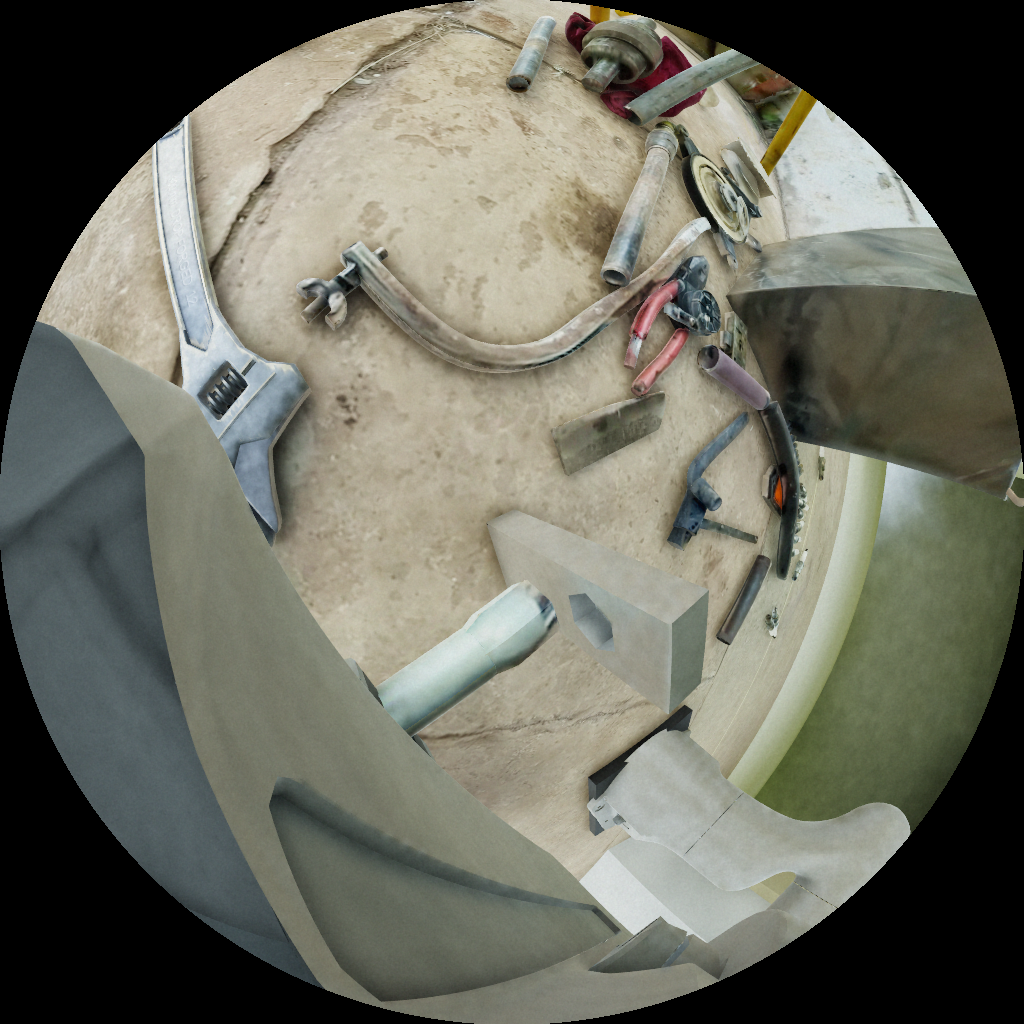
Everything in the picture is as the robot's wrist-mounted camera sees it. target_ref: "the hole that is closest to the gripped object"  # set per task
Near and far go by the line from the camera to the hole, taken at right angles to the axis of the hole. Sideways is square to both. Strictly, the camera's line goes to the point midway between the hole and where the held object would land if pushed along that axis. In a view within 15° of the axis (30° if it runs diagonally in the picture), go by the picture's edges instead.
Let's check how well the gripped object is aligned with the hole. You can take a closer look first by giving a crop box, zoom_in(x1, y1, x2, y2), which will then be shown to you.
zoom_in(260, 410, 650, 800)
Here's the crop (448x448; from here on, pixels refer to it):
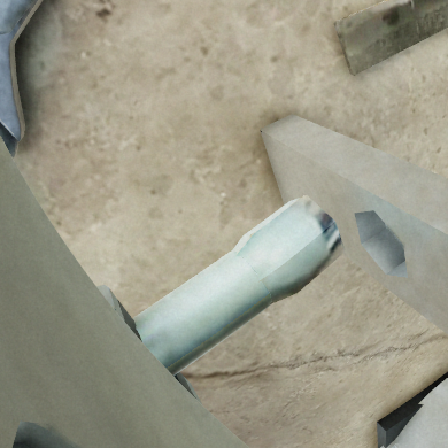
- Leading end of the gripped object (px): (318, 224)
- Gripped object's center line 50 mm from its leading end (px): (200, 313)
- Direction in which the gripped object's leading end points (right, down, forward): [0.75, -0.46, 0.48]
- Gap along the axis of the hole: 15.7 mm
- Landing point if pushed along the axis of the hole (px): (354, 203)
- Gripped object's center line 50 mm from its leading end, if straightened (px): (187, 293)

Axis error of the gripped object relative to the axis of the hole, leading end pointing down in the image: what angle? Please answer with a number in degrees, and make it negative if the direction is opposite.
-9

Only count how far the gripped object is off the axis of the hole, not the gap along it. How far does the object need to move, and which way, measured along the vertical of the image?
17.7 mm toward the bottom

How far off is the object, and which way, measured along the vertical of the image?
17.7 mm toward the top

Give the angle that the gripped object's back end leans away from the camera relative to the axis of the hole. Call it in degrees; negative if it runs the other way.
-5

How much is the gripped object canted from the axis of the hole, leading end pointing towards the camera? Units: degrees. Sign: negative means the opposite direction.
-5
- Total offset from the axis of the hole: 17.7 mm
